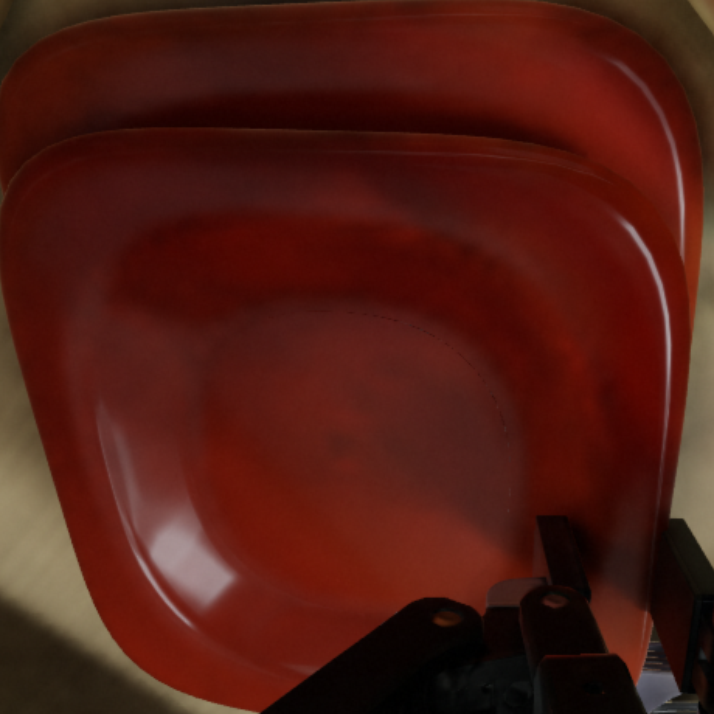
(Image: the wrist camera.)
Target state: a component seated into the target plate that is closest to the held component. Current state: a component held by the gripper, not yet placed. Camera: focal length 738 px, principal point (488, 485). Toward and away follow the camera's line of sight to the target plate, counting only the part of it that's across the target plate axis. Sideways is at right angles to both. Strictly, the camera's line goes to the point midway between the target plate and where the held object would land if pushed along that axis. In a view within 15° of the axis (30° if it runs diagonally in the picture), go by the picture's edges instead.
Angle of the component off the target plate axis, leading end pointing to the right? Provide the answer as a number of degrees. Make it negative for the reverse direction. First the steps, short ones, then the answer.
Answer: Leading end at (354, 468)
10 mm back along its center line: (340, 486)
If it were straight, that would be at (343, 490)
The difference has a component of 4.5 px to the left
At about 4.31 px/mm, that's 4.5 / 4.31 = 1.0 mm
Its rear end leans asin(1.0 / 10) = 6° that way, so its leading end points to the right
So: 6
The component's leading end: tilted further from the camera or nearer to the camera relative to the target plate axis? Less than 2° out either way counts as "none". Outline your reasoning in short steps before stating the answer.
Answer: If it were straight, the component would be seen about 37° from end-on
It's seen about 34° from end-on
Its rear end leans 37 - 34 = 3° nearer to the camera, so its leading end points further from the camera
So: further
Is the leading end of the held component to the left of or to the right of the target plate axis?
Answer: right
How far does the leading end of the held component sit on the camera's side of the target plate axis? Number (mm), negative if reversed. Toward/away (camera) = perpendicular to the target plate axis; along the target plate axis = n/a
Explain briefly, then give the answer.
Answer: Leading end at (354, 468), target plate at (356, 389)
Gap along the axis ≈ 10.0 mm
Pushed straight in, it lands at (365, 447)
Its miss has a component of 45.8 px further from the camera
Scale that way ≈ 3.32 px/mm
Offset = 45.8 / 3.32 = 13.8 mm
So: -13.8
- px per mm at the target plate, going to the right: 4.2
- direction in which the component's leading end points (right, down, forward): [0.19, -0.46, 0.87]
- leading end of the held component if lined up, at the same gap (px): (344, 408)
